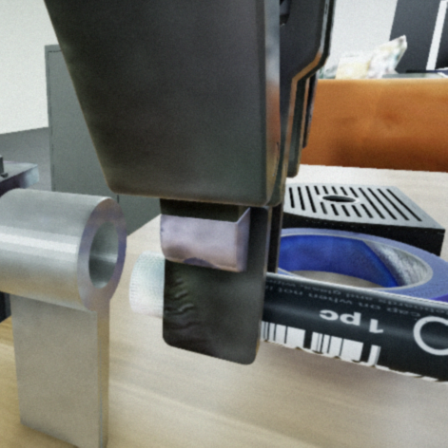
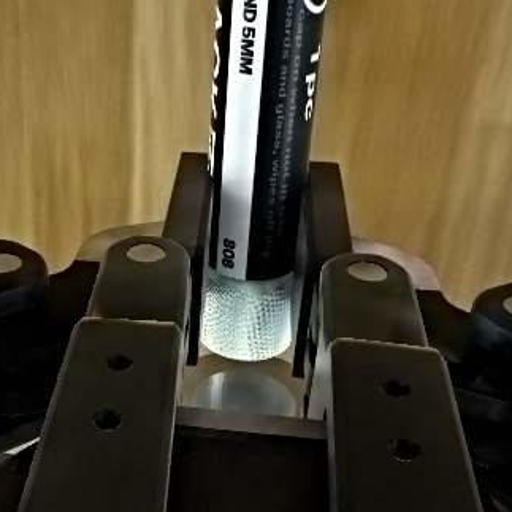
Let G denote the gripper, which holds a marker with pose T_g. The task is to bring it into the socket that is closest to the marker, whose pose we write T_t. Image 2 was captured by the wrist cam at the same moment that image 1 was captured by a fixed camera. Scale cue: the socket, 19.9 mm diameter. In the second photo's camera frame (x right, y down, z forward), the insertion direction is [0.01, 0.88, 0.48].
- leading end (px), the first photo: [141, 281]
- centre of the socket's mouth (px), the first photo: [104, 254]
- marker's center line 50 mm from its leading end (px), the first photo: [341, 321]
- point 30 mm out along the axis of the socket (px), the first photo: [207, 271]
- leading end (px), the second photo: [244, 333]
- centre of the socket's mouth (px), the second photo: [243, 401]
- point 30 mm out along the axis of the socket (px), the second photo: [251, 267]
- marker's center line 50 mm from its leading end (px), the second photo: [264, 81]
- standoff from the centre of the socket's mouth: 11 mm
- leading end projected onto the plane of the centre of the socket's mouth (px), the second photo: [241, 380]
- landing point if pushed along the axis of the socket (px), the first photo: [105, 274]
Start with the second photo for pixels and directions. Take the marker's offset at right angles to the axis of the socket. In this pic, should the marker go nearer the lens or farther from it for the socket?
Nearer
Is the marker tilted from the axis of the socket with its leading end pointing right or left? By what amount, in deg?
left, 1 degree
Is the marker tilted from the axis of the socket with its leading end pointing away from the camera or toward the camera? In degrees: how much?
0 degrees
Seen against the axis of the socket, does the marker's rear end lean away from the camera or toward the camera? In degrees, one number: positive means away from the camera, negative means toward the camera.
0
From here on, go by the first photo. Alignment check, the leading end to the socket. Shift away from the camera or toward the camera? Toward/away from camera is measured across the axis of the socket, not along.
toward
